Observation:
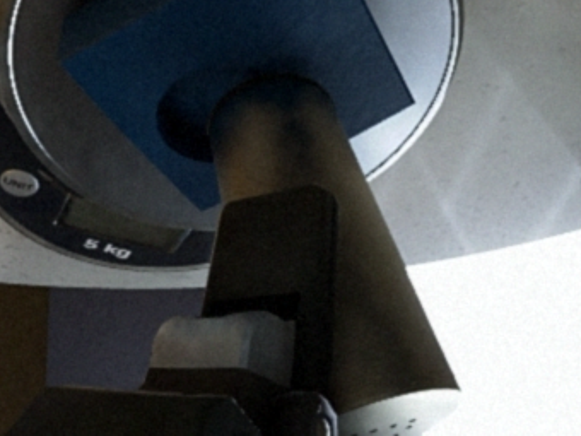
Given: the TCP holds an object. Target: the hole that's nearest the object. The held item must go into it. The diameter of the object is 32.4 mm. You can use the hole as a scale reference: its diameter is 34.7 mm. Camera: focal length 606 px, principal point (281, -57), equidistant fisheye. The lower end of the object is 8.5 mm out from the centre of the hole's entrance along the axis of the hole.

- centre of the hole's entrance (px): (222, 116)
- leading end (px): (271, 124)
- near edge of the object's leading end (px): (261, 74)
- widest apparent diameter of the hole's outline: 132 px
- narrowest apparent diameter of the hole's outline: 98 px
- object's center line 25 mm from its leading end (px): (294, 197)
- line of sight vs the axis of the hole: 42°
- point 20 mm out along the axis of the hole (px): (233, 170)
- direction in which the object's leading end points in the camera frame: [-0.21, -0.41, 0.89]
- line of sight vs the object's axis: 43°
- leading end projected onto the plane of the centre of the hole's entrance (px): (265, 102)

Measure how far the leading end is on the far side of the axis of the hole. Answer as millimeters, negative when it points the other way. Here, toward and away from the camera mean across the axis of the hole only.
-1

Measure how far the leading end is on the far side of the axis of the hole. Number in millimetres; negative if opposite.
-1

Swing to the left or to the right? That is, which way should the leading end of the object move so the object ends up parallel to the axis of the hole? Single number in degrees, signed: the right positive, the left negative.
0
